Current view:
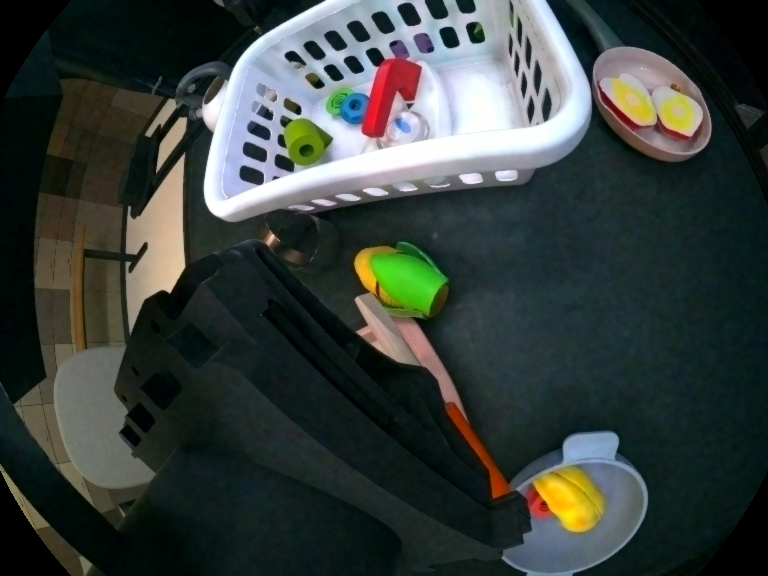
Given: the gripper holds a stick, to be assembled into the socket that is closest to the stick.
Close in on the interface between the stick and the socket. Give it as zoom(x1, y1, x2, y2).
zoom(220, 40, 520, 340)
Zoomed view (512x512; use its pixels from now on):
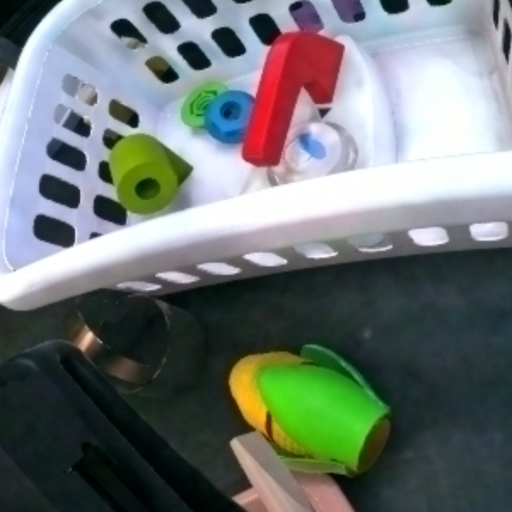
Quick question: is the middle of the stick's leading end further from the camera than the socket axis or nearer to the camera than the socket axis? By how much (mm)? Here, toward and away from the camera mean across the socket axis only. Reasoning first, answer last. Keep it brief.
Leading end at [244, 435], socket at [147, 188]
Gap along the axis ≈ 156.5 mm
Pushed straight in, it lands at [149, 191]
Its miss has a component of 3.1 px further from the camera
Scale that way ≈ 1.58 px/mm
Offset = 3.1 / 1.58 = 2.0 mm
So: 2.0 mm further
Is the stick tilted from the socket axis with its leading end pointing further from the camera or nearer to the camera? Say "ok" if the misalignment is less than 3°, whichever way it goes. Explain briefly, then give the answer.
If it were straight, the stick would be seen about 61° from end-on
It's seen about 79° from end-on
Its back end leans 79 - 61 = 18° further from the camera, so its leading end points nearer to the camera
So: nearer
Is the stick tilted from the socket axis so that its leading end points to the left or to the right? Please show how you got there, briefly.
Leading end at [244, 435]
20 mm back along its center line: [277, 488]
If it were straight, that would be at [265, 489]
The difference has a component of 11.4 px to the right
At about 3.26 px/mm, that's 11.4 / 3.26 = 3.5 mm
Its back end leans asin(3.5 / 20) = 10° that way, so its leading end points to the left
So: left
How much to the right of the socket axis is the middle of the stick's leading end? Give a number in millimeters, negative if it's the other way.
+0.3
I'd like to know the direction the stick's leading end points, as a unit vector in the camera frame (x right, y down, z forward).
[-0.54, -0.83, 0.18]
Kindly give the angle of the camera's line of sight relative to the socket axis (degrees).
30
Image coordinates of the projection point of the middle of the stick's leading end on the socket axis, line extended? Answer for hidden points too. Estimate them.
[242, 433]
